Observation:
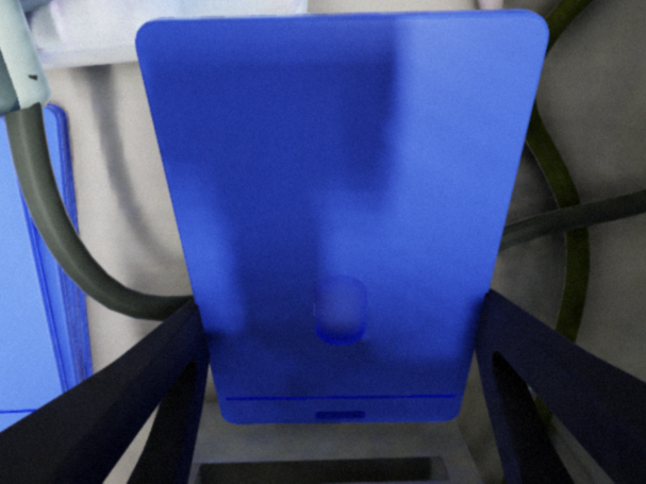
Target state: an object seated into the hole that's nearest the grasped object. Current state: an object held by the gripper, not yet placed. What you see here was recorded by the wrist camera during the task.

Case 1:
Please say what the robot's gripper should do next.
Tilt the object's rear end 19° farther from the camera, pivoting on its leading end. Shift the object 7.2 mm left. Then slide it straight in.
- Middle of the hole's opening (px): [316, 471]
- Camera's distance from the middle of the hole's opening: 16.1 cm
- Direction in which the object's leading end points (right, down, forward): [0.02, 0.83, 0.56]
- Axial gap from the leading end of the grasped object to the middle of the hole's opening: 19.8 mm
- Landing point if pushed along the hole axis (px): [340, 472]
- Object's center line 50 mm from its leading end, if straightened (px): [339, 258]
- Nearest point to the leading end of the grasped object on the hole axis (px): [315, 416]
